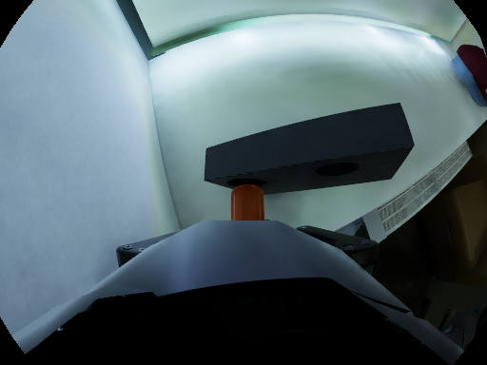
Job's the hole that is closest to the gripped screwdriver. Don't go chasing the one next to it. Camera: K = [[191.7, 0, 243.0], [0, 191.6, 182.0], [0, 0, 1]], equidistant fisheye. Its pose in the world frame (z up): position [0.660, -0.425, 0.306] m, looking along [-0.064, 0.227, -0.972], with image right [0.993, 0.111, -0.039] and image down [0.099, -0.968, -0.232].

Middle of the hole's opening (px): (246, 183)
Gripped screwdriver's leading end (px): (247, 189)
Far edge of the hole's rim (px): (246, 187)
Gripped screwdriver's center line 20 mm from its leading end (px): (247, 209)
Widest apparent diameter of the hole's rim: 39 px
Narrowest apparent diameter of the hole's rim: 9 px
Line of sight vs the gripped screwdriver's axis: 67.4 degrees
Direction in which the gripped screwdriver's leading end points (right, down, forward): [-0.01, -0.91, 0.42]
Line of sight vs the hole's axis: 76.8 degrees
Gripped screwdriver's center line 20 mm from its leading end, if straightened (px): (247, 210)
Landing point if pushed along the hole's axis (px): (247, 185)

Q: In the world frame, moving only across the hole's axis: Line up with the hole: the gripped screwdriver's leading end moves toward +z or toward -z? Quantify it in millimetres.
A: Hard to tell from this view: somewhere between 6.0 mm +z and 23.0 mm +z. I'd look again from closer, or from another side.

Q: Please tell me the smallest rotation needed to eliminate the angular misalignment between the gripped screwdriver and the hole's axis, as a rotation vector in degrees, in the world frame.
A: [11, 1, -1]

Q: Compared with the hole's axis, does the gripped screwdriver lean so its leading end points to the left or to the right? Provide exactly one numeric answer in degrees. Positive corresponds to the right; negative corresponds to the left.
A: -1.1

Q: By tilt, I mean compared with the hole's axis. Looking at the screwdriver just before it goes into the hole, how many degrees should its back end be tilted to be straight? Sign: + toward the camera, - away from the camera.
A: -11.2°

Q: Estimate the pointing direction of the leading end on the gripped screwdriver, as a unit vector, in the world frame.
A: [-0.13, 0.97, -0.19]

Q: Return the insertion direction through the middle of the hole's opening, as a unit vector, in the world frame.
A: [-0.11, 0.99, 0.00]

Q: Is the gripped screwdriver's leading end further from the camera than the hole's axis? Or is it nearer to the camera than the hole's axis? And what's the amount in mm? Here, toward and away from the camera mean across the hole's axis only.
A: Hard to tell from this view: probably between 7.0 mm further and 24.0 mm further. I'd look again from closer, or from another side.
